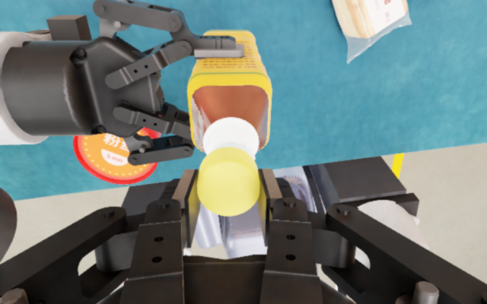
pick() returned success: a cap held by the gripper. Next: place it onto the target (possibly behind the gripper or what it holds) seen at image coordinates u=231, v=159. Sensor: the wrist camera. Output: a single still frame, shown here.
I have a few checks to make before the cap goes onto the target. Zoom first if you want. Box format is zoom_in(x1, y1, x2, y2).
zoom_in(190, 120, 290, 220)
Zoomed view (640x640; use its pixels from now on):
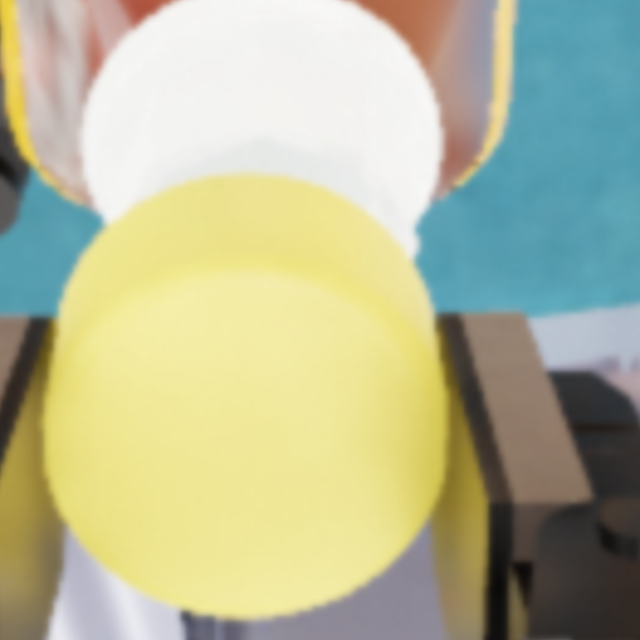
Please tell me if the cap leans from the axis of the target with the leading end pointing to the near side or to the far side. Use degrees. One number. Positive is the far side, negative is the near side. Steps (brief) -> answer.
Leading end at [246, 348]
10 mm back along its center line: [246, 404]
If it were straight, that would be at [246, 424]
The difference has a component of 18.1 px to the near side
At about 10.25 px/mm, that's 18.1 / 10.25 = 1.8 mm
Its back end leans asin(1.8 / 10) = 10° that way, so its leading end points to the far side
Answer: +10
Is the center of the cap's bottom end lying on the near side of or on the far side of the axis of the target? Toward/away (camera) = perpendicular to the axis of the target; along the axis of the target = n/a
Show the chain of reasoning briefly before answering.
Leading end at [246, 348], target at [264, 252]
Gap along the axis ≈ 8.1 mm
Pushed straight on, it lands at [246, 292]
Its miss has a component of 39.4 px to the far side
Scale that way ≈ 9.81 px/mm
Offset = 39.4 / 9.81 = 4.0 mm
Answer: far side
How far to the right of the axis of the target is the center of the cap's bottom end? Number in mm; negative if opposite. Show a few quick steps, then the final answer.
Leading end at [246, 348], target at [264, 252]
Gap along the axis ≈ 8.1 mm
Pushed straight on, it lands at [246, 292]
Its miss has a component of 19.3 px left
Scale that way ≈ 11.82 px/mm
Offset = 19.3 / 11.82 = 1.6 mm
Answer: -1.6
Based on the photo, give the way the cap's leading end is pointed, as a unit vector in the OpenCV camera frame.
[-0.05, -0.37, 0.93]
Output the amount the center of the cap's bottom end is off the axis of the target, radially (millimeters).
4.3 mm
